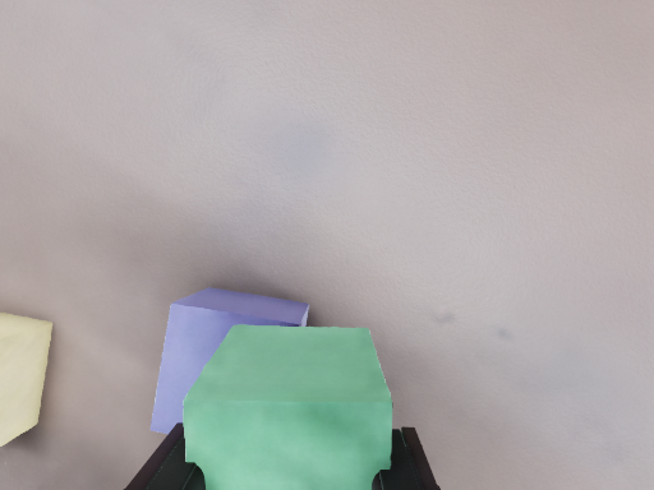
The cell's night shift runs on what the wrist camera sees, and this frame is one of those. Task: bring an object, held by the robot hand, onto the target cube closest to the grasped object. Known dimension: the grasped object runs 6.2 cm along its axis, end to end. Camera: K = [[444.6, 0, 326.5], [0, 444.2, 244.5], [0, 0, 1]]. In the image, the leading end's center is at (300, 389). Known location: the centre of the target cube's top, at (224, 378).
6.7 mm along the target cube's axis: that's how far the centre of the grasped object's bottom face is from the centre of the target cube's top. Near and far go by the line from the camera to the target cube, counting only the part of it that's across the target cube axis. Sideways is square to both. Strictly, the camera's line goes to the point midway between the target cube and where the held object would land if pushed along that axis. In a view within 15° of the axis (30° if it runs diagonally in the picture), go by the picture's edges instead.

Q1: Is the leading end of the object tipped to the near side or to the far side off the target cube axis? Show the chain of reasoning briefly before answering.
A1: Leading end at (300, 389)
50 mm back along its center line: (291, 468)
If it were straight, that would be at (288, 445)
The difference has a component of 20.1 px to the far side
At about 3.1 px/mm, that's 20.1 / 3.1 = 6.5 mm
Its back end leans asin(6.5 / 50) = 7° that way, so its leading end points to the near side
=> Near side
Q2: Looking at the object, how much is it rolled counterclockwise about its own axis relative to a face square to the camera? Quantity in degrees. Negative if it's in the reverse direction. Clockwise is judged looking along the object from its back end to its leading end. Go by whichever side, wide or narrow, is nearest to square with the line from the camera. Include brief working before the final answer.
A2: Across its leading end, its midline runs from (234, 389) to (367, 390)
Square to the camera, that would run from (234, 382) to (366, 397)
So it's rolled about 6° counterclockwise
=> 6
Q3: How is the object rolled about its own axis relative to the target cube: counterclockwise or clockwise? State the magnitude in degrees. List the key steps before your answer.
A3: Across its leading end, its midline runs from (234, 389) to (367, 390)
Matched to the target cube, that would run from (234, 379) to (366, 400)
So it's rolled about 9° counterclockwise
=> Counterclockwise, 9°
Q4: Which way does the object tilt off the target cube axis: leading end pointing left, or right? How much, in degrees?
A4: Left, 5°
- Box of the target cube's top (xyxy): [148, 301, 301, 455]
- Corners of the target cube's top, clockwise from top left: (169, 301), (301, 324), (278, 455), (148, 432)
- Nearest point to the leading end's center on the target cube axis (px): (220, 383)
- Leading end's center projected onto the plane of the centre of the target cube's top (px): (302, 384)
